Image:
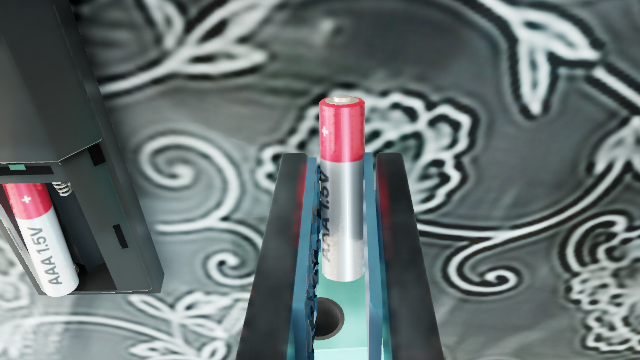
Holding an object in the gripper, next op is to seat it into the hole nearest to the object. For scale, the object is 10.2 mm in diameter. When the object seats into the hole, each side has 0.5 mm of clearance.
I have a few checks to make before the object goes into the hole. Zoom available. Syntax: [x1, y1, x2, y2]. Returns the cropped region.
[160, 90, 430, 360]
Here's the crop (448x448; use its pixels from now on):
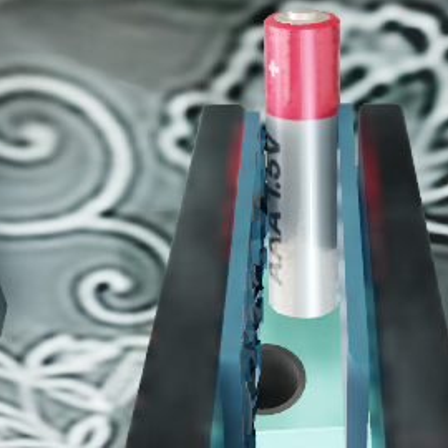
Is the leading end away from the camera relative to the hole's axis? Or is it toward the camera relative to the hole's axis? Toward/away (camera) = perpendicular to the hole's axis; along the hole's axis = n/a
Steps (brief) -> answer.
Leading end at (304, 305), hole at (264, 378)
Gap along the axis ≈ 20.1 mm
Pushed straight in, it lands at (305, 381)
Its miss has a component of 4.3 px toward the camera
Scale that way ≈ 5.31 px/mm
Offset = 4.3 / 5.31 = 0.8 mm
=> Toward
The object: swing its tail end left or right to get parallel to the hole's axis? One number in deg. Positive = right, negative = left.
-1
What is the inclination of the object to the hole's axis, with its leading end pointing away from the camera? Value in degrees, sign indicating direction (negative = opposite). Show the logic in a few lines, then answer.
If it were straight, the object would be seen about 37° from end-on
It's seen about 62° from end-on
Its tail end leans 62 - 37 = 25° away from the camera, so its leading end points toward the camera
=> -25
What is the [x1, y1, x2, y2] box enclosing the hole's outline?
[229, 349, 299, 409]
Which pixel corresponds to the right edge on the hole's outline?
(299, 377)
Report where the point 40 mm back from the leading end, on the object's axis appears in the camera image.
(302, 41)
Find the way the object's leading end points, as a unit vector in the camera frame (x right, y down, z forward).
[0.02, 0.94, 0.34]
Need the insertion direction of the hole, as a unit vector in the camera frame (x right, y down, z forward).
[0.04, 0.71, 0.71]
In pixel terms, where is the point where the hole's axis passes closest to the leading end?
(259, 302)
